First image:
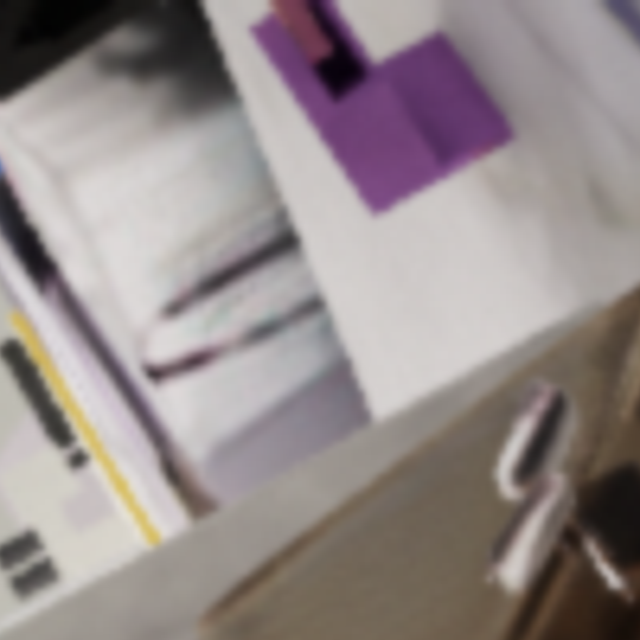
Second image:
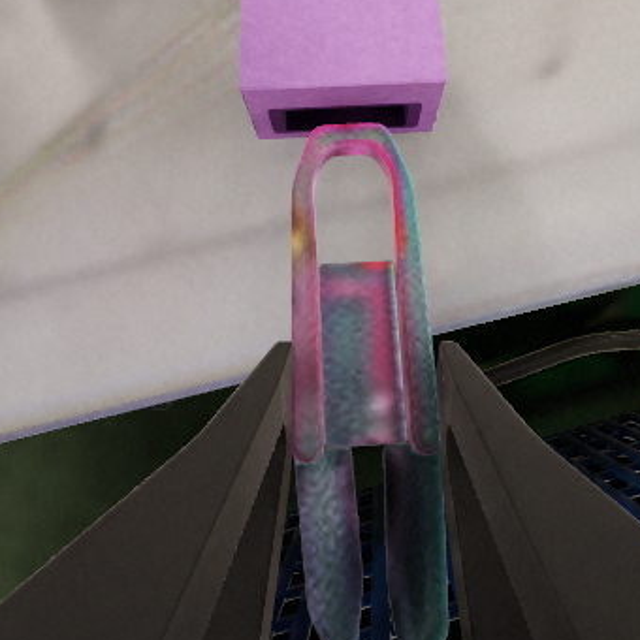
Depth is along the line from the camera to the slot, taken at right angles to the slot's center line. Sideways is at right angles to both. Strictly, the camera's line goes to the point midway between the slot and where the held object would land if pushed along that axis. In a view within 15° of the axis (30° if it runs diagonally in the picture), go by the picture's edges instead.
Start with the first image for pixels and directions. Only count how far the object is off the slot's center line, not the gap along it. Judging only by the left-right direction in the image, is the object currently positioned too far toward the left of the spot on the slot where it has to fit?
Yes
